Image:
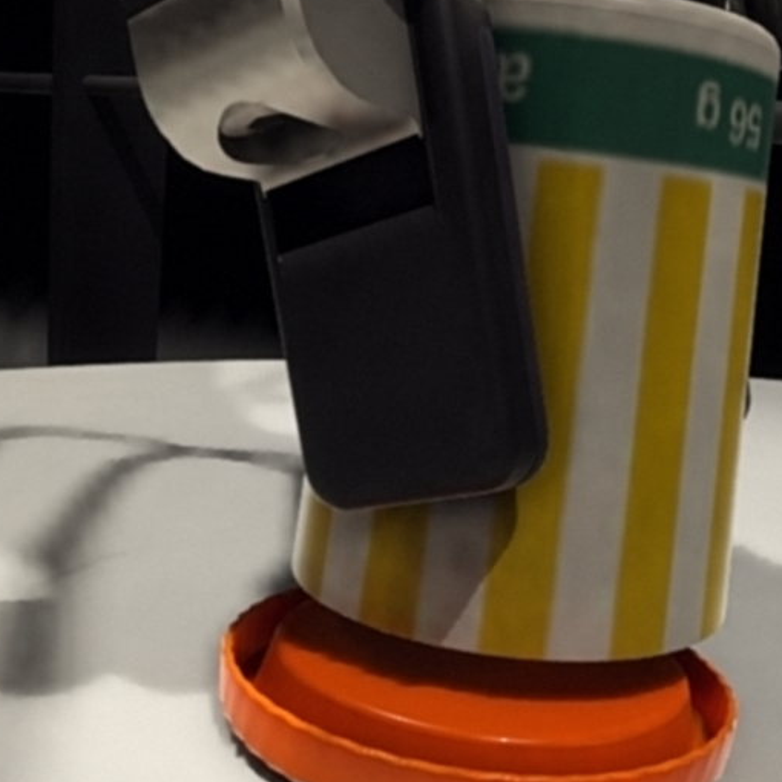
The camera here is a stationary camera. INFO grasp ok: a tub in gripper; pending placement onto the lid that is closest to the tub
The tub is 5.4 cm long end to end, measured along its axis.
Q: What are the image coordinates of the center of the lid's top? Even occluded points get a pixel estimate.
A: [484, 645]

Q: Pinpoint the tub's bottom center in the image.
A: [509, 577]

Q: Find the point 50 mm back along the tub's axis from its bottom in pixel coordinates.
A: [571, 71]

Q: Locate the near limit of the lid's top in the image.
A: [470, 735]

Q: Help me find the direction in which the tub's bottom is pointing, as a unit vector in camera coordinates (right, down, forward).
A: [-0.11, 0.94, 0.32]

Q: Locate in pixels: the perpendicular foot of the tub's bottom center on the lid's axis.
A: [490, 601]

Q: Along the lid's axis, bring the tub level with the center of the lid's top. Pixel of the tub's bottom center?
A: [503, 618]

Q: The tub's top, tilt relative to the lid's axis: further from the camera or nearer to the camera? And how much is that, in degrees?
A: 0°

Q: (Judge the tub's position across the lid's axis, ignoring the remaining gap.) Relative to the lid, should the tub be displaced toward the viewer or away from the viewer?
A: Toward the viewer

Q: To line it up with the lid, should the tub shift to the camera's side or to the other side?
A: the camera's side
